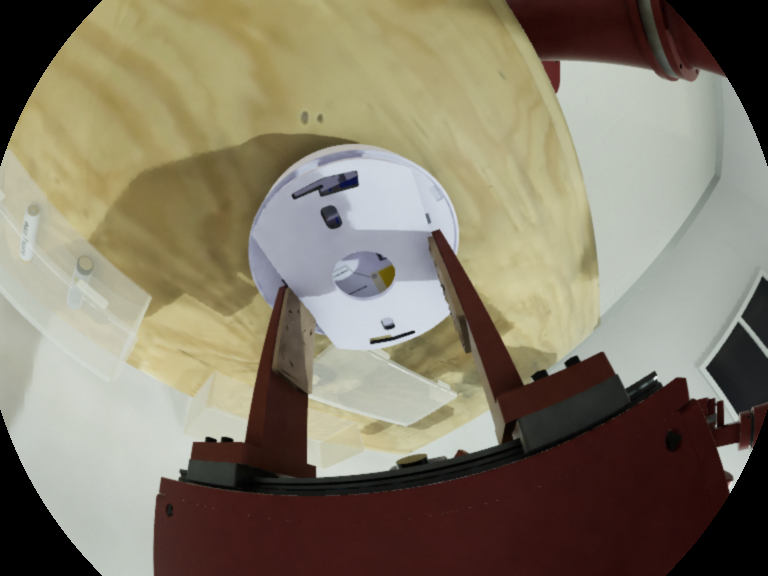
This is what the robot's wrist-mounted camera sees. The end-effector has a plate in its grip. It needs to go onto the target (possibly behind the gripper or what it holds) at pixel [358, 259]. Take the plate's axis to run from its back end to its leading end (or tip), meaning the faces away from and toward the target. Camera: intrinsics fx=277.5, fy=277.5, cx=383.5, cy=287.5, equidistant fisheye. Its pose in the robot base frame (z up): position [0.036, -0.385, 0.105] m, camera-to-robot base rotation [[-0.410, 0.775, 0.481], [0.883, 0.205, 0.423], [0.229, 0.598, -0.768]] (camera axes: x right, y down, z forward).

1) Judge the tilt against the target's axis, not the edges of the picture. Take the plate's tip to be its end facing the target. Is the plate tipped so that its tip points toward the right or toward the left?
Its tip points toward the right.
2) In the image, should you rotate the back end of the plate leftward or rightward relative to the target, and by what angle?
Rightward, 9°
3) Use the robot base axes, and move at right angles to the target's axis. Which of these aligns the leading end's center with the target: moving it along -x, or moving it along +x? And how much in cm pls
0.1 cm +x
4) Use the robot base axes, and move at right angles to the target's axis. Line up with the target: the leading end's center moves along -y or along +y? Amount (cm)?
0.0 cm
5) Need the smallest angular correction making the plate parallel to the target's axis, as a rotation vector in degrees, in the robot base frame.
[-6, -7, 0]
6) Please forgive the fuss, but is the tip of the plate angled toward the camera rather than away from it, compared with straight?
Yes
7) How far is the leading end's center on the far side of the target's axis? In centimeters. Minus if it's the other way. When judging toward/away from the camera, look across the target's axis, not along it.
-0.1
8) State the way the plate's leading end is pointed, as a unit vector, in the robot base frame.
[-0.12, 0.11, -0.99]
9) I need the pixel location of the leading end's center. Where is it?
(363, 275)
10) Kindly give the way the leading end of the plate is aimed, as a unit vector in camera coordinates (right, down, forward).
[-0.08, -0.66, 0.75]
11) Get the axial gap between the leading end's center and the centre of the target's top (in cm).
1.4
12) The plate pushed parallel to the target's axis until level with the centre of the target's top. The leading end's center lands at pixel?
(358, 257)
